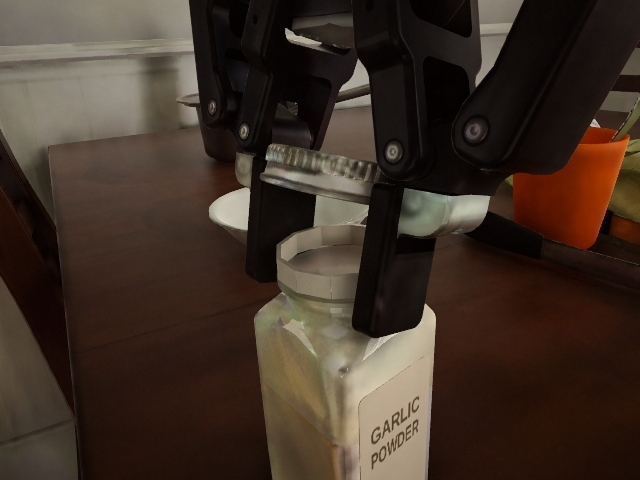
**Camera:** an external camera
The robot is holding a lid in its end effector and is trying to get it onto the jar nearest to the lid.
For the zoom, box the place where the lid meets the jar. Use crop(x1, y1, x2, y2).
crop(200, 90, 440, 330)
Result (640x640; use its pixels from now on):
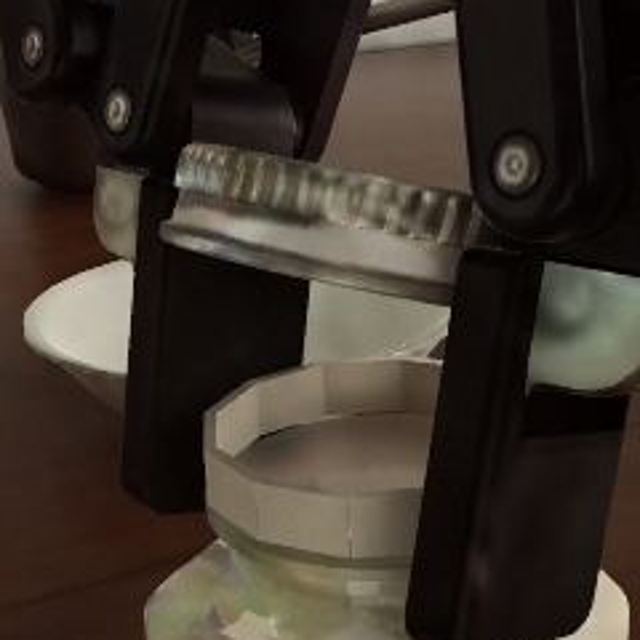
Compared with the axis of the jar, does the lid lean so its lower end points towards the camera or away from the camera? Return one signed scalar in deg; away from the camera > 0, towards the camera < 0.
-13
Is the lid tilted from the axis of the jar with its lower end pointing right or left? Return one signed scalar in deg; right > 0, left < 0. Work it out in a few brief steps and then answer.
Lower end at x=372, y=279
10 mm back along its center line: x=391, y=182
If it were straight, that would be at x=369, y=183
The difference has a component of 22.7 px right
At about 9.91 px/mm, that's 22.7 / 9.91 = 2.3 mm
Its upper end leans asin(2.3 / 10) = 13° that way, so its lower end points left
Answer: -13
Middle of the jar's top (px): x=378, y=417
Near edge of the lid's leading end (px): x=385, y=300
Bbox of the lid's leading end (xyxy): [158, 236, 584, 326]
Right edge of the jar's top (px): x=557, y=412
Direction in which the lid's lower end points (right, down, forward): [-0.19, 0.97, 0.17]
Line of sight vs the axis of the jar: 67°
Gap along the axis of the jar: 15.5 mm
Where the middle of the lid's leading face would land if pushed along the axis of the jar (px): x=376, y=417
